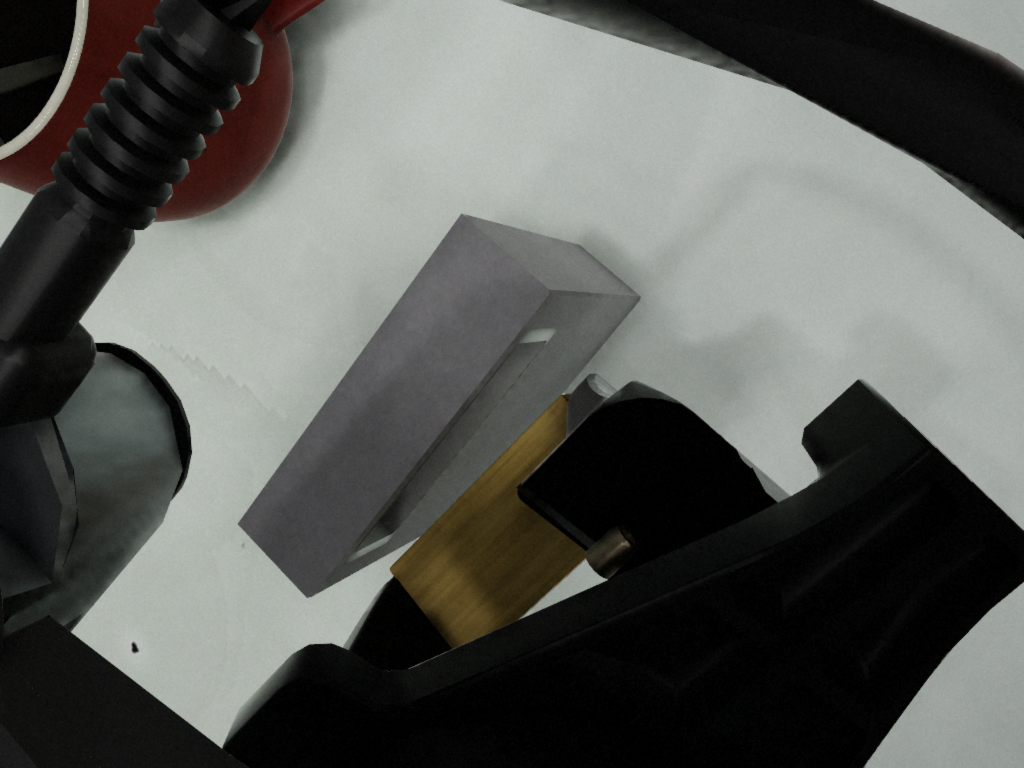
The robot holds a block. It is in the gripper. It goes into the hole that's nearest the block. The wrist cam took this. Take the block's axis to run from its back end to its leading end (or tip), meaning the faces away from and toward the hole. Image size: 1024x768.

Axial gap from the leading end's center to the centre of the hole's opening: 10.3 mm
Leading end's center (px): (483, 480)

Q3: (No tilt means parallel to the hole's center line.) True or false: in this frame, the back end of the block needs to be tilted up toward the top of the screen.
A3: True

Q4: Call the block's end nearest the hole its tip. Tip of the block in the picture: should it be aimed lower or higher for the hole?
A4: lower

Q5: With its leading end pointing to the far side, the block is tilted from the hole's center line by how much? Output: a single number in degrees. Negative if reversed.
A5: 0
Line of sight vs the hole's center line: 78°
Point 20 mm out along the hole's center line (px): (515, 509)
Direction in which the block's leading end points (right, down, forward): [-0.65, -0.72, 0.22]
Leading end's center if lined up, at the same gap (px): (483, 478)
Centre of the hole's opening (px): (450, 447)

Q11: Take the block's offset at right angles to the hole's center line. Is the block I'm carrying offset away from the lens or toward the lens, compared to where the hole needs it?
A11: It's offset away from the lens.

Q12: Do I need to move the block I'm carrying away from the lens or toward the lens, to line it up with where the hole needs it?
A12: I need to move it toward the lens.
